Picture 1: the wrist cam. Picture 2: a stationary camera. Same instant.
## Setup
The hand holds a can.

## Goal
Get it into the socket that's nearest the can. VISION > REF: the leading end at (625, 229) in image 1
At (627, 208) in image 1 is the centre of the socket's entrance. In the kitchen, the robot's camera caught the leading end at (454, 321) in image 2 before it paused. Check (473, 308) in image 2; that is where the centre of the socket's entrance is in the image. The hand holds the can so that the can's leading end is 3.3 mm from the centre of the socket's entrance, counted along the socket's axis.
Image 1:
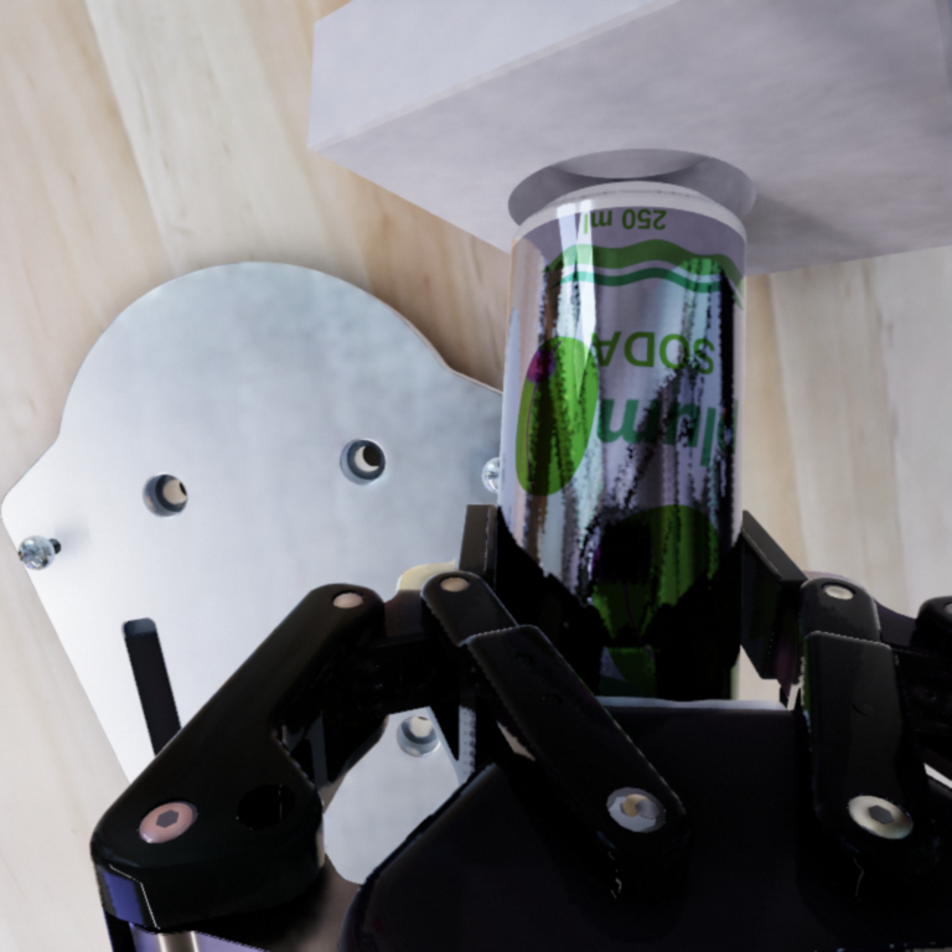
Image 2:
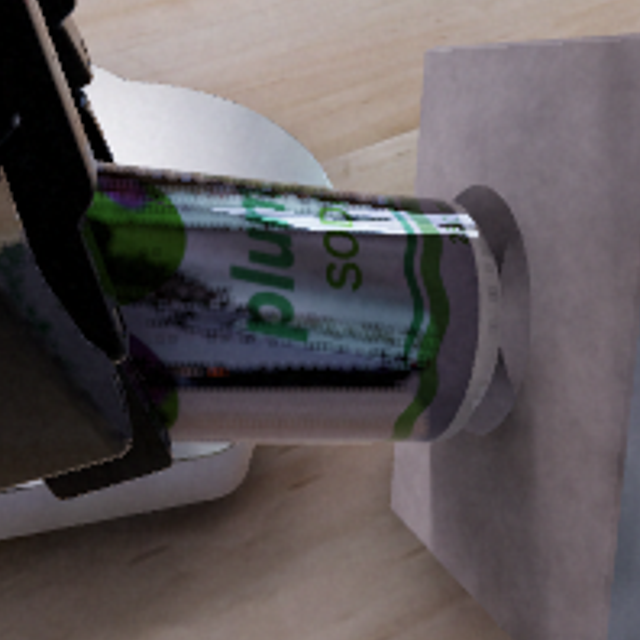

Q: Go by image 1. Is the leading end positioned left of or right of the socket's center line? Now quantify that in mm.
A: Left, 0.4 mm
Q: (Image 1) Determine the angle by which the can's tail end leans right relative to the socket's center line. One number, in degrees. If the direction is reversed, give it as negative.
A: 0
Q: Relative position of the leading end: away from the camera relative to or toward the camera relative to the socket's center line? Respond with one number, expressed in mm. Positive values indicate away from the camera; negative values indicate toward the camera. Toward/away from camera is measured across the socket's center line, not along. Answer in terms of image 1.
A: 3.7
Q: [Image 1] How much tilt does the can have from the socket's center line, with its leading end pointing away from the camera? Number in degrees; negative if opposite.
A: 4
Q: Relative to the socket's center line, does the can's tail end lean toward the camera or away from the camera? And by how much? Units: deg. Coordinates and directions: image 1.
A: Toward, 4°
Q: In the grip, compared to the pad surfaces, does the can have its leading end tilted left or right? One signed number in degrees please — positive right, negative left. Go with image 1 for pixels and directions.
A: 2
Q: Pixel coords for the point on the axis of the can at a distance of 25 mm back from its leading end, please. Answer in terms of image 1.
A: (621, 333)
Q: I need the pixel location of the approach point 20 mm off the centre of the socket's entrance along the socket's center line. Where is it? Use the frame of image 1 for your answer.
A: (624, 295)
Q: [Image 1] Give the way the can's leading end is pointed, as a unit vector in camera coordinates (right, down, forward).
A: [0.05, -0.99, 0.10]
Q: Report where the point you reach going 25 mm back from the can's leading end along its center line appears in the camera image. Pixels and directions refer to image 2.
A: (349, 315)
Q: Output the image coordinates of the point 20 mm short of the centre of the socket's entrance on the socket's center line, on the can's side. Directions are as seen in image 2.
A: (388, 308)
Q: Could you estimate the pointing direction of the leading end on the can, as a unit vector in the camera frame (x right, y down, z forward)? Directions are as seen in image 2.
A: [0.89, 0.07, 0.44]
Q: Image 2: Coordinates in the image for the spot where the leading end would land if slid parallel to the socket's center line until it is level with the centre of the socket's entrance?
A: (468, 321)
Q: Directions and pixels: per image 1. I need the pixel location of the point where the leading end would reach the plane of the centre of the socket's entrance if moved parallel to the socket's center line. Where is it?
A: (625, 215)
